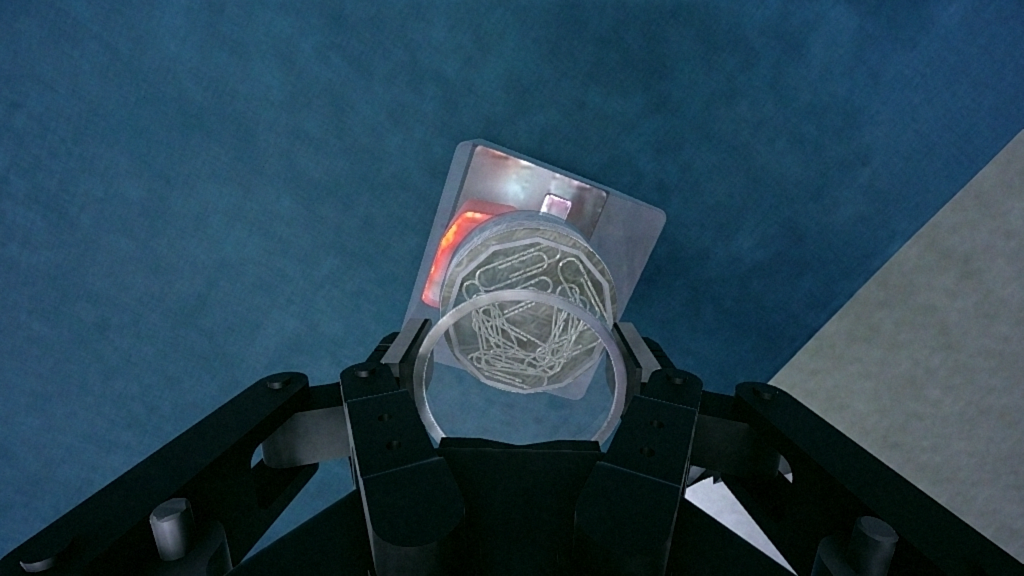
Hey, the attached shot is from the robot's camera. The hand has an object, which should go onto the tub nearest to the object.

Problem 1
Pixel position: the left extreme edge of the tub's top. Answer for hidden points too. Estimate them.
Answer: [446, 333]

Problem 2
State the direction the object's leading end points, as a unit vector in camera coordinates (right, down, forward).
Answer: [0.02, -0.33, 0.95]

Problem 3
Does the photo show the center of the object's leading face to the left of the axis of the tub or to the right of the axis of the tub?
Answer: left

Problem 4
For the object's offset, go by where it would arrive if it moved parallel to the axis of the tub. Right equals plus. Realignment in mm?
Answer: 6 mm

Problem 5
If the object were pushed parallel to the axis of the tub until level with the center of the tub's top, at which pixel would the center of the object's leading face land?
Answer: [518, 355]

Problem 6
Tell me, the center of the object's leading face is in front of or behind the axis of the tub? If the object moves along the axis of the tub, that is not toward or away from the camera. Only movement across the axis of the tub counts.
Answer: behind

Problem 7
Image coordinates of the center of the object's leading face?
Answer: [519, 370]

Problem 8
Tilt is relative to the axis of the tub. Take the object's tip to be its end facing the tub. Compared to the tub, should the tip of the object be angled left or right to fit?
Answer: Left.

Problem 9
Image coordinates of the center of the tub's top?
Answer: [530, 320]

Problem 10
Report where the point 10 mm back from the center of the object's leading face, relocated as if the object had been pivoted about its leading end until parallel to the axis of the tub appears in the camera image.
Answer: [521, 387]

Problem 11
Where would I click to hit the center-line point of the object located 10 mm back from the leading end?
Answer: [519, 387]

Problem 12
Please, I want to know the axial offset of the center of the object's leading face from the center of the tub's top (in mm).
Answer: 10 mm
